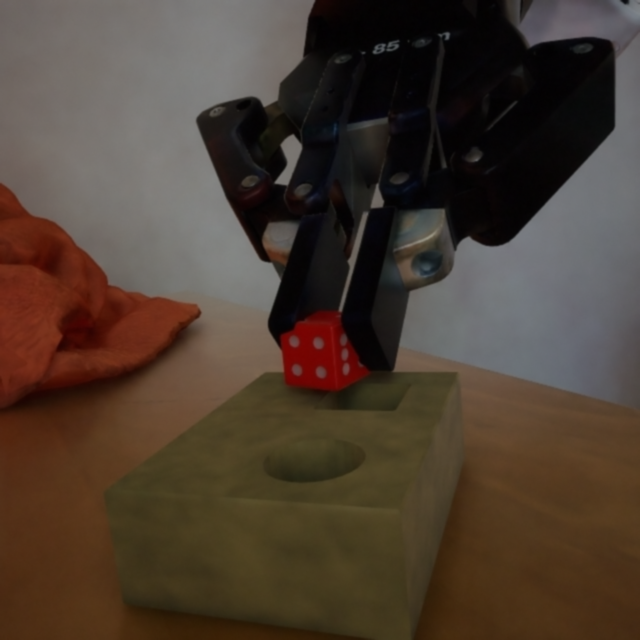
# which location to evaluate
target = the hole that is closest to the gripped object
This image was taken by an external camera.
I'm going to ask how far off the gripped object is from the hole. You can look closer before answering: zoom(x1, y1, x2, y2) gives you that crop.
zoom(180, 250, 430, 500)
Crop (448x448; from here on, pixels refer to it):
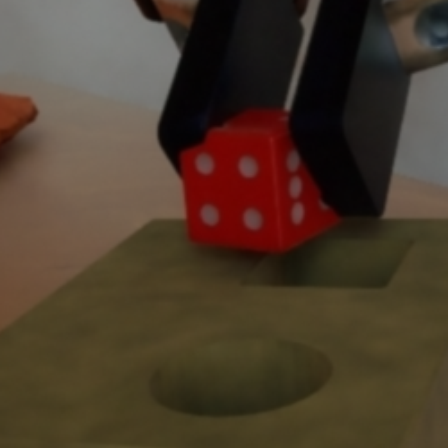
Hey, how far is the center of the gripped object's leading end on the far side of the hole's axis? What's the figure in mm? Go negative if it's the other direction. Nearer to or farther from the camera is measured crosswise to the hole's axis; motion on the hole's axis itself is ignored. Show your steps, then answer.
Leading end at (266, 232), hole at (329, 261)
Gap along the axis ≈ 3.1 mm
Pushed straight in, it lands at (268, 254)
Its miss has a component of 12.7 px away from the camera
Scale that way ≈ 2.35 px/mm
Offset = 12.7 / 2.35 = 5.4 mm
Final answer: 5.4
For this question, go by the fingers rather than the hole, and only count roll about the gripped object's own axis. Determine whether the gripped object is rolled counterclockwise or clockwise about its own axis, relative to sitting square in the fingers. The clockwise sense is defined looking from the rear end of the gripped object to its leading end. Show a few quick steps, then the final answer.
Across its leading end, its midline runs from (220, 227) to (315, 237)
Square in the fingers, that would run from (214, 231) to (320, 234)
So it's rolled about 12° clockwise
Final answer: Clockwise
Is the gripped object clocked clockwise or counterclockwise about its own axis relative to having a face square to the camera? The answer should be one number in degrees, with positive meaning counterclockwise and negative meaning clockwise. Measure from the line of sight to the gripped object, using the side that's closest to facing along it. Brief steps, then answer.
Across its leading end, its midline runs from (220, 227) to (315, 237)
Square to the camera, that would run from (209, 237) to (323, 227)
So it's rolled about 35° clockwise
Final answer: -35
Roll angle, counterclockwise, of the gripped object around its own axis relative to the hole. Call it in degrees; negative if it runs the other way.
-16
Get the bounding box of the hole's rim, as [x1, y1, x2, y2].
[237, 238, 415, 288]
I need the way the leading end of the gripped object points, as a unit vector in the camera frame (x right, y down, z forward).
[0.09, 0.98, 0.19]
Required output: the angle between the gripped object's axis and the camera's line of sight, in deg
74 degrees
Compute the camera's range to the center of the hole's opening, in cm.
15.4 cm
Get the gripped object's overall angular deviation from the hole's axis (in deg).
1 degree
